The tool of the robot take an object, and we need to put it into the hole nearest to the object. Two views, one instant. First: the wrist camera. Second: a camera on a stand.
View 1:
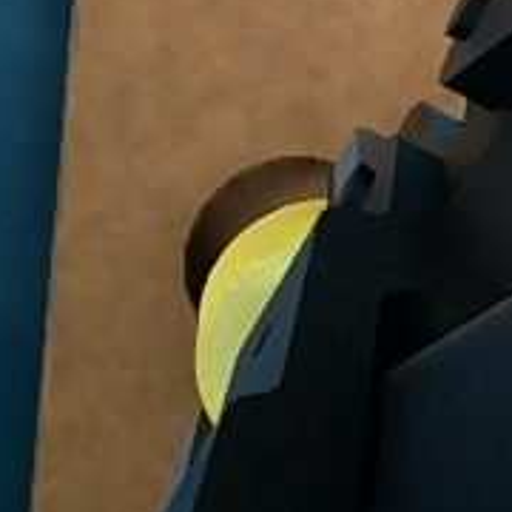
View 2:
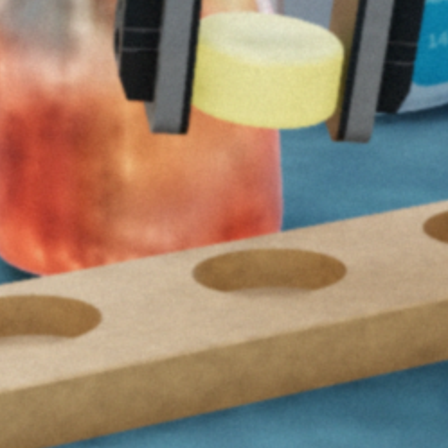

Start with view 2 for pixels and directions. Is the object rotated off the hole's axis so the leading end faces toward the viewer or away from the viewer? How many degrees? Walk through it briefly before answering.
Leading end at [258, 102]
10 mm back along its center line: [265, 53]
If it were straight, that would be at [257, 51]
The difference has a component of 1.1 px toward the viewer
At about 1.23 px/mm, that's 1.1 / 1.23 = 0.9 mm
Its tail end leans asin(0.9 / 10) = 5° that way, so its leading end points away from the viewer
Answer: away, 5°
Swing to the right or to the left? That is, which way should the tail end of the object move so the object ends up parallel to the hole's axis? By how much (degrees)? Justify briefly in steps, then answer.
Leading end at [258, 102]
10 mm back along its center line: [265, 53]
If it were straight, that would be at [257, 51]
The difference has a component of 7.8 px to the right
At about 5.28 px/mm, that's 7.8 / 5.28 = 1.5 mm
Its tail end leans asin(1.5 / 10) = 9° that way, so its leading end points to the left
Answer: left, 9°
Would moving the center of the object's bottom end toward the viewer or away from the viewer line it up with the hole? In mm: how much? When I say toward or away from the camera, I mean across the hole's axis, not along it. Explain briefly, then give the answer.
View 2: leading end at [258, 102], hole at [269, 271]
View 1: leading end at [329, 318], hole at [293, 263]
Let g be the gap along the axis, d the offset away from view 2's camera, and s the offset to the right in view 2
s ≈ -1.3 mm
In view 2 it looks 32.3 mm out along the axis: 0.95 g + 0.31 d = 32.3
In view 1 it looks 7.5 mm out along the axis: 0.33 g + 0.88 d + 0.33 s = 7.5
Solving: g = 35.4 mm, d = -4.3 mm
Answer: away, 4.3 mm
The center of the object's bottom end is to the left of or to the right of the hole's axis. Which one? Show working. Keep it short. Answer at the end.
Leading end at [258, 102], hole at [269, 271]
Gap along the axis ≈ 35.2 mm
Pushed straight in, it lands at [262, 278]
Its miss has a component of 6.9 px to the left
Scale that way ≈ 5.12 px/mm
Offset = 6.9 / 5.12 = 1.3 mm
Answer: left
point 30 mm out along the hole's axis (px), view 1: [340, 332]
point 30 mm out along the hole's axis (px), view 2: [266, 123]
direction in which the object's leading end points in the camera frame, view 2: [-0.13, 0.91, 0.40]
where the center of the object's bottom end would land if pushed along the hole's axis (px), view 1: [275, 240]
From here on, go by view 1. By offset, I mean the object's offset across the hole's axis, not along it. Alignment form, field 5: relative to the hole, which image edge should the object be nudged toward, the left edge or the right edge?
Right edge
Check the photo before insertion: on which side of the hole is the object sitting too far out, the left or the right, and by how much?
The left, 2.5 mm
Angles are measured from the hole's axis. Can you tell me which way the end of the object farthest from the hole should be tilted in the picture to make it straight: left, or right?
Right
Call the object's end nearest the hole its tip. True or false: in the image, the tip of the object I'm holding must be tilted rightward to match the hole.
False
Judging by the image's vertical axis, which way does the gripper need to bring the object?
Down
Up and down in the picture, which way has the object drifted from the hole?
Up
